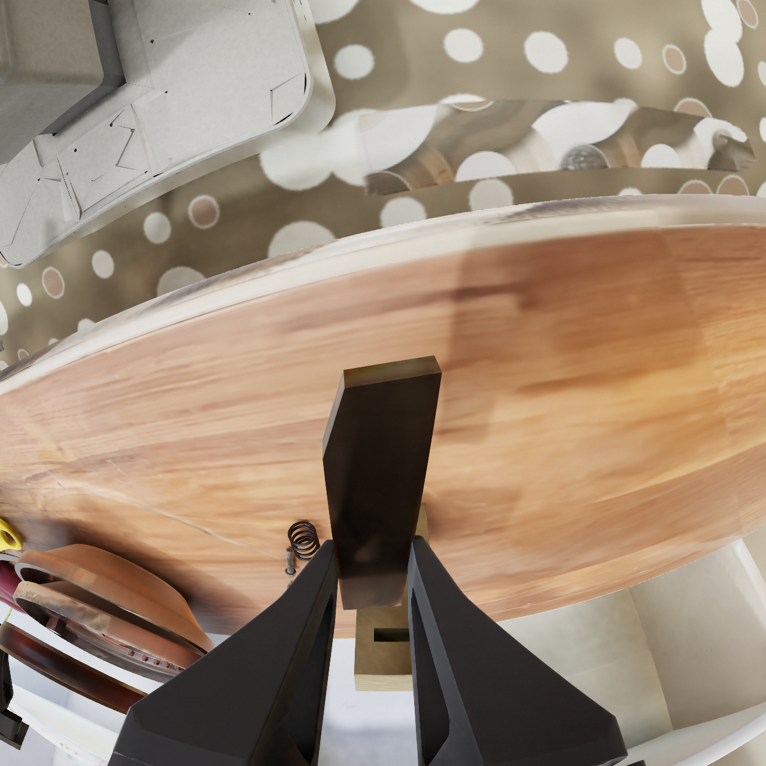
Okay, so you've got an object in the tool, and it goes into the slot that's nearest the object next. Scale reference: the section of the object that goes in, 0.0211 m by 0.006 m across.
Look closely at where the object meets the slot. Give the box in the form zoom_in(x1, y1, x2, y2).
zoom_in(280, 480, 500, 700)
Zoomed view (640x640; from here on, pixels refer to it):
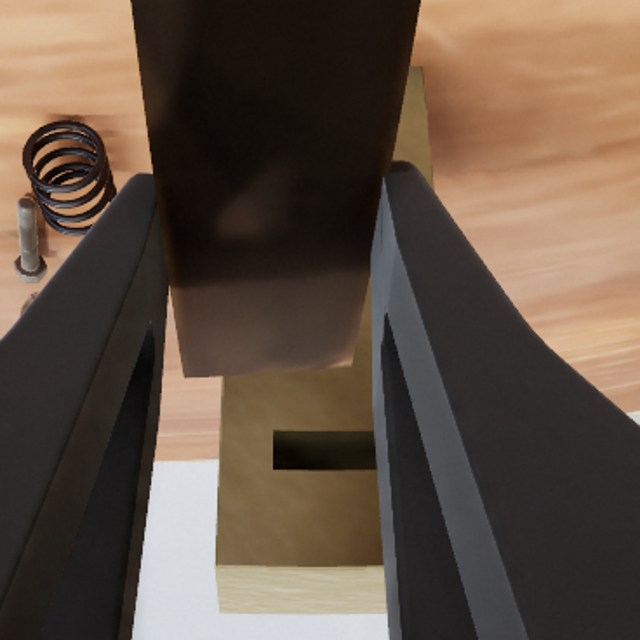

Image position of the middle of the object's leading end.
[265, 353]

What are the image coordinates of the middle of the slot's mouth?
[346, 450]

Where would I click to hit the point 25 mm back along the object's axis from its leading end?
[268, 263]

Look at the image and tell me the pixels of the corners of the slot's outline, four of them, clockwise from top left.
[273, 430], [417, 429], [420, 469], [272, 469]

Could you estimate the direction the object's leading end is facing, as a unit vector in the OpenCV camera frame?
[-0.04, 0.83, 0.56]

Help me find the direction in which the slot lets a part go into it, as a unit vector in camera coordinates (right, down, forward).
[-0.04, 0.82, 0.57]

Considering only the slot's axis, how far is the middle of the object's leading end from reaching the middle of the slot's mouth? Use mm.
34.4 mm

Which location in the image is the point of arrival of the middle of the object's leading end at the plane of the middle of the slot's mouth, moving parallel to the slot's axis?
[260, 436]

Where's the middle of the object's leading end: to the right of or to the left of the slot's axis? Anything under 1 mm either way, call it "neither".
Left

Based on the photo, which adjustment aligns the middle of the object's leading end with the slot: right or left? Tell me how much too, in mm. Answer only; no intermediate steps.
12.9 mm right

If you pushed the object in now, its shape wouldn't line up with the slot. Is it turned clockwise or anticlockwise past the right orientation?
It's turned anticlockwise past it.

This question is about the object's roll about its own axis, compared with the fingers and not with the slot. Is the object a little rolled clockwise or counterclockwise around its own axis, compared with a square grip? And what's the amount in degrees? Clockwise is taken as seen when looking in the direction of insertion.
7° counterclockwise
